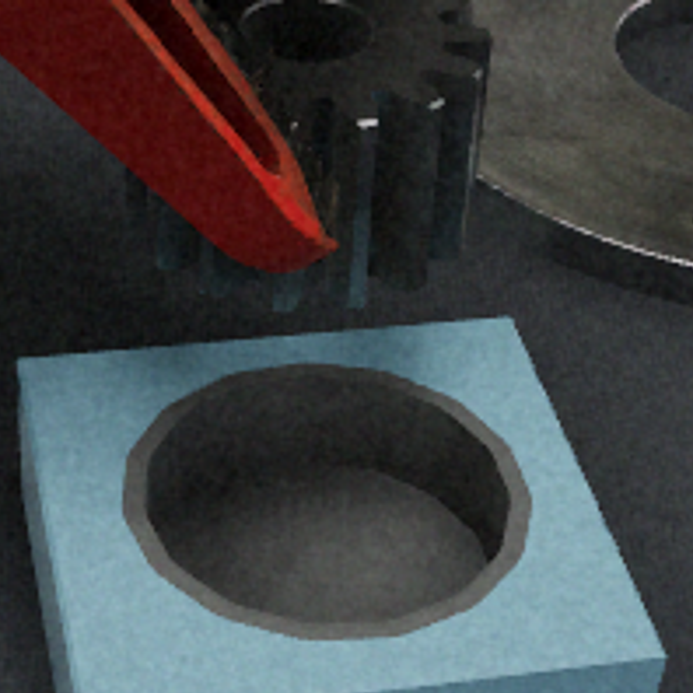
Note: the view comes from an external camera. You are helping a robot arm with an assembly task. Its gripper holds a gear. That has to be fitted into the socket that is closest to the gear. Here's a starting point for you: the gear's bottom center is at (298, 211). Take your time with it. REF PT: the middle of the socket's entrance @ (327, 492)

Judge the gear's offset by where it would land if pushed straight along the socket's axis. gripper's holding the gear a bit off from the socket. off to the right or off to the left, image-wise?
to the left
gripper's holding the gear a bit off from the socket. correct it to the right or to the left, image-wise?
to the right
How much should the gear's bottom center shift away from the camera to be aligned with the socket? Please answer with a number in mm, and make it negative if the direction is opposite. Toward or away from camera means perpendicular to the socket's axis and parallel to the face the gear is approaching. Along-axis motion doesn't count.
-22
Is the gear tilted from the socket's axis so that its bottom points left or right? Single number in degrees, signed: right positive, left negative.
1
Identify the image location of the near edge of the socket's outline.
(319, 624)
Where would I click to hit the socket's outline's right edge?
(510, 506)
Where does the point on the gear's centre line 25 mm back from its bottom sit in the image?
(307, 28)
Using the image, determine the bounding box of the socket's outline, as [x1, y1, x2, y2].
[145, 376, 510, 623]
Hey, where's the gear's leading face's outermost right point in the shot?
(471, 222)
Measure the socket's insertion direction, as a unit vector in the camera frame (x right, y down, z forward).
[-0.06, 0.73, 0.68]
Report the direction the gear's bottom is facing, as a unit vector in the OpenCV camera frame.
[-0.05, 0.74, 0.67]
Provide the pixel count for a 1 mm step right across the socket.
8.1
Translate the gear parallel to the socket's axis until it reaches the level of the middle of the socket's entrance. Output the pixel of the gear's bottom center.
(287, 373)
